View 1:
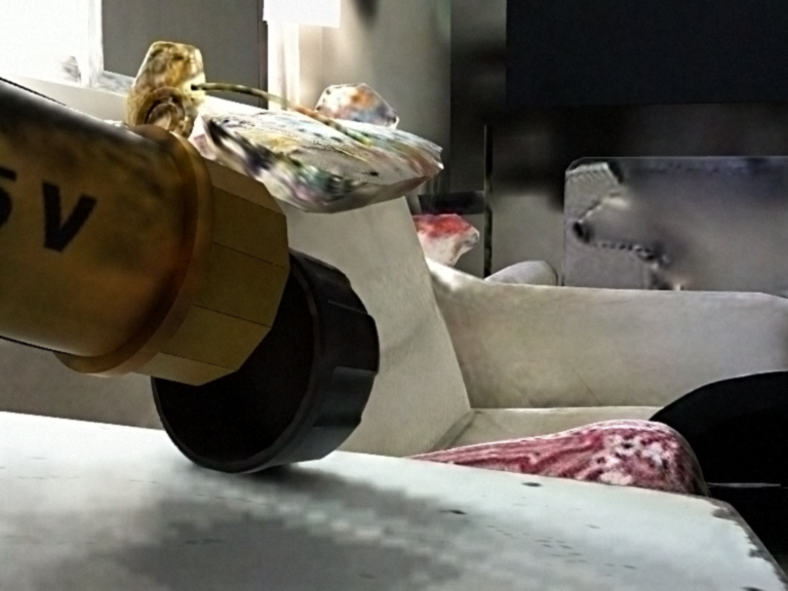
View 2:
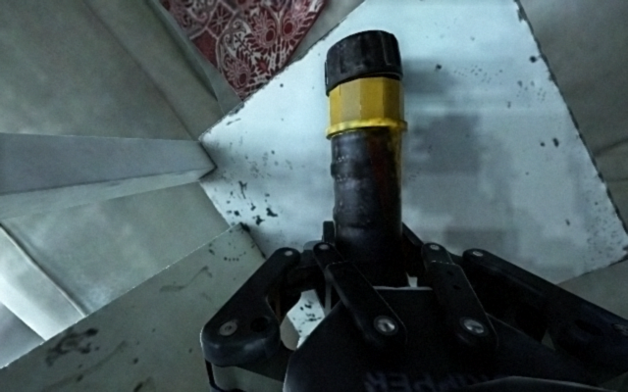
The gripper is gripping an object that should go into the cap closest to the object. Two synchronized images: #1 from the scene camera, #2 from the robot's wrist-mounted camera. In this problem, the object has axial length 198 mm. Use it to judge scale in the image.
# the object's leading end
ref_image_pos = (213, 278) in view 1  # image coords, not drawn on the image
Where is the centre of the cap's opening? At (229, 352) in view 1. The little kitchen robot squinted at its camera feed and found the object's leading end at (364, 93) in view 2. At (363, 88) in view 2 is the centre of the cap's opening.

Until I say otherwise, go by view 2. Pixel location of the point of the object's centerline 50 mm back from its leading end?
(366, 173)

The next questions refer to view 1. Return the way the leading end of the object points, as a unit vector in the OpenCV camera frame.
[0.63, 0.23, 0.75]

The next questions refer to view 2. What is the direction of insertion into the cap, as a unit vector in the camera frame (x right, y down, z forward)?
[-0.15, -0.98, -0.13]

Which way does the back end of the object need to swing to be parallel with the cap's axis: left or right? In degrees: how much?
Right, 5°

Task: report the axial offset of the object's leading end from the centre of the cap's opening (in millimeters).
7.7 mm

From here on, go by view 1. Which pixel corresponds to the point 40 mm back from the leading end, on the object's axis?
(48, 226)

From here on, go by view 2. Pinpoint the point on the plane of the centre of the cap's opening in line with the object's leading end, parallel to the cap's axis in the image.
(363, 81)

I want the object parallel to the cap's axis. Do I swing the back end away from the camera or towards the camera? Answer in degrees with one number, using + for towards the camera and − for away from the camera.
-5

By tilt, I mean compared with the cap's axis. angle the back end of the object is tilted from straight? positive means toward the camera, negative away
+5°

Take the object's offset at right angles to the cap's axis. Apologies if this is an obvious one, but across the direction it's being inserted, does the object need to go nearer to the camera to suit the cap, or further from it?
further

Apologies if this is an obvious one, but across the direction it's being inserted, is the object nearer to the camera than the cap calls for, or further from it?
nearer

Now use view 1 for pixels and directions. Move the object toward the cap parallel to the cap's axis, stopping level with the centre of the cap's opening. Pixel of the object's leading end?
(238, 284)

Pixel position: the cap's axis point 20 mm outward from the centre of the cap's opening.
(160, 343)

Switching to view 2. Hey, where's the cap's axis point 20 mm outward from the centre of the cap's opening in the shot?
(366, 118)
